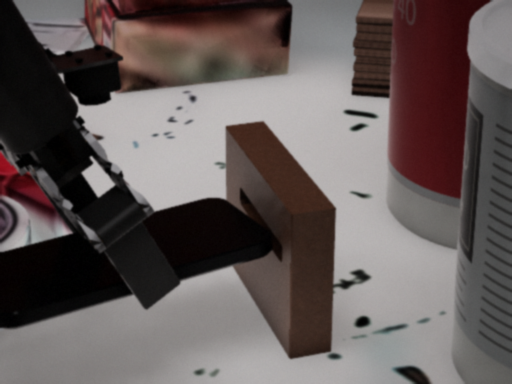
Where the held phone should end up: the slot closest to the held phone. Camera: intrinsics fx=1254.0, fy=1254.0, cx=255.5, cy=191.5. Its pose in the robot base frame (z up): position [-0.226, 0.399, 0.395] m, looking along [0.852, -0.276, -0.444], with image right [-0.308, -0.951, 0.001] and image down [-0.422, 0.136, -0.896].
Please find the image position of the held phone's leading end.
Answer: x=249, y=222
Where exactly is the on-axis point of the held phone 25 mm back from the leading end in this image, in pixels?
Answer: x=209, y=233
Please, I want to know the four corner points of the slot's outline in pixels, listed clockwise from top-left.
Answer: x=239, y=186, x=282, y=246, x=282, y=264, x=240, y=203
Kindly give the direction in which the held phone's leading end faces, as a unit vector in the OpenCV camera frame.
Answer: [0.89, -0.24, 0.39]
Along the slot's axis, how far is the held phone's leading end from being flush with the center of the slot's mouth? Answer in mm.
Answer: 6 mm
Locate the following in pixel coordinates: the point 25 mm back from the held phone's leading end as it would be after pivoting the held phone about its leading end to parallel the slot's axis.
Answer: x=207, y=228
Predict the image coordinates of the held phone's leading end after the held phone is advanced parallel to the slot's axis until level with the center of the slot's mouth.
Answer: x=259, y=220
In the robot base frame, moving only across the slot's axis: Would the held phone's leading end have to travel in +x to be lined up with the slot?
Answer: No
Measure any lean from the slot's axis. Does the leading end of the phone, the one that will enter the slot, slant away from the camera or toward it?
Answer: away
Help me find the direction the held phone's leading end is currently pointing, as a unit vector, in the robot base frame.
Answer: [0.16, -0.99, 0.04]
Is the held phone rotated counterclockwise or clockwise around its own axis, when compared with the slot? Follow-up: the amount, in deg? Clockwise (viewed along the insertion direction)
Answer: Counterclockwise, 5 degrees
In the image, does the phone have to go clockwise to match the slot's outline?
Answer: Yes.
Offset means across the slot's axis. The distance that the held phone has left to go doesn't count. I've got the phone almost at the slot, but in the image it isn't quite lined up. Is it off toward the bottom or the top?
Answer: top
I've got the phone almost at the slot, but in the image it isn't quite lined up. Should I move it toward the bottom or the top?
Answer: bottom
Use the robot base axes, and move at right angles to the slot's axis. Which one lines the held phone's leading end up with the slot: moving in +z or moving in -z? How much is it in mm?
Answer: -z, 1 mm
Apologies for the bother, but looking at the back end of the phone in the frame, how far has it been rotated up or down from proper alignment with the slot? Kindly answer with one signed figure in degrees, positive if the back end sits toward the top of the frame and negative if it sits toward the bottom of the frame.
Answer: -6°
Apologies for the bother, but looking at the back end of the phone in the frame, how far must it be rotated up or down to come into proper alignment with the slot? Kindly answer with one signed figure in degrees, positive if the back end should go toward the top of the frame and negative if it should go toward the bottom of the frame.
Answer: +6°
